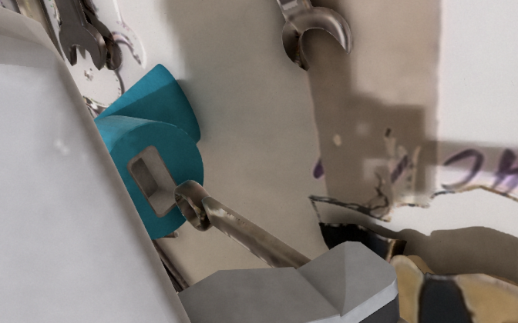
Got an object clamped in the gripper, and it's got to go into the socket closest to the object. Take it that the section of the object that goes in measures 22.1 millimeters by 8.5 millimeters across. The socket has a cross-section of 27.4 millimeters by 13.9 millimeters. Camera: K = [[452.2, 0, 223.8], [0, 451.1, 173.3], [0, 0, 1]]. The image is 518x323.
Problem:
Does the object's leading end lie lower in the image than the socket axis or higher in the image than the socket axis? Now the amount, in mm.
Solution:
Lower, 2.2 mm
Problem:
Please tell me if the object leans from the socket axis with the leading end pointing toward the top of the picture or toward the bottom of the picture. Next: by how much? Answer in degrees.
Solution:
Up, 7°
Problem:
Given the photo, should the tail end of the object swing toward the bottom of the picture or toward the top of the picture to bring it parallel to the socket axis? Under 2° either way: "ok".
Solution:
Up
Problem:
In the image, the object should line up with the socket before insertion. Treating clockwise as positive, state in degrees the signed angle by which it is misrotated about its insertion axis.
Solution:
+4°
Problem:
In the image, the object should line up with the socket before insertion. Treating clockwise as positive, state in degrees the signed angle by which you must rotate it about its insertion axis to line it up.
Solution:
-4°
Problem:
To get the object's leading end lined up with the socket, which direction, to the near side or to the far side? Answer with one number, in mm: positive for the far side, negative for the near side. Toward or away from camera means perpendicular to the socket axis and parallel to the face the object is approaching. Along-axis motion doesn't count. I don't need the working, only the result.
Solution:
-13.8
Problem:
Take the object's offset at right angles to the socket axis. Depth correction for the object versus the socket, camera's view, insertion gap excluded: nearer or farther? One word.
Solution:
nearer
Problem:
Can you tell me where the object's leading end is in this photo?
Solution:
x=182, y=197
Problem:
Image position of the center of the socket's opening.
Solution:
x=156, y=182
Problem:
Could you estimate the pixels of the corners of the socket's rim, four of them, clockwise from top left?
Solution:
x=127, y=166, x=153, y=146, x=182, y=196, x=158, y=216
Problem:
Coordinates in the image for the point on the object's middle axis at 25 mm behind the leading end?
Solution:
x=214, y=218
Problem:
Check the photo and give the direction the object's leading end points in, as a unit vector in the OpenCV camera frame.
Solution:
[-0.58, -0.28, 0.77]
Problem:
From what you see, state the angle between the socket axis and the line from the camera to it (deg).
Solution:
33°
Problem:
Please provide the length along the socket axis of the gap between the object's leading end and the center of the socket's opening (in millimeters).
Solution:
2.3 mm
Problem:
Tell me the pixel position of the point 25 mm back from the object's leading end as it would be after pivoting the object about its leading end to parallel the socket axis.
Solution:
x=218, y=210
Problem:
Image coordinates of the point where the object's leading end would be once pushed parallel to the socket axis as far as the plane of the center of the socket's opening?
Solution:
x=179, y=196
